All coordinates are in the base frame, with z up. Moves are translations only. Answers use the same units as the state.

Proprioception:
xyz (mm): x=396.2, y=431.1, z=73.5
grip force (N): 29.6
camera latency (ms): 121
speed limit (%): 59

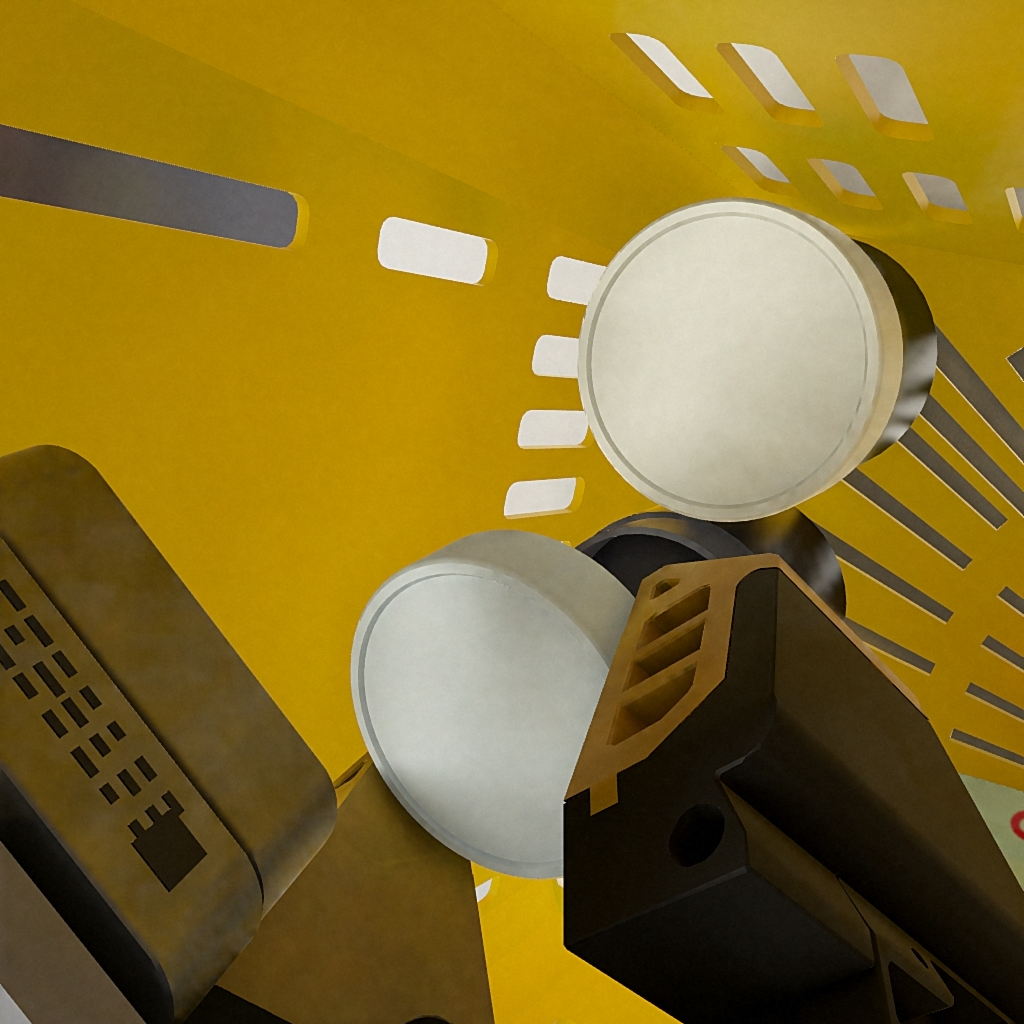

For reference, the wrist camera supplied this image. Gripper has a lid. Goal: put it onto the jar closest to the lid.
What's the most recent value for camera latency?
121 ms
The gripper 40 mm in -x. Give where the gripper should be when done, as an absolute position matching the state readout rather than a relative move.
x=356.2, y=431.1, z=73.5
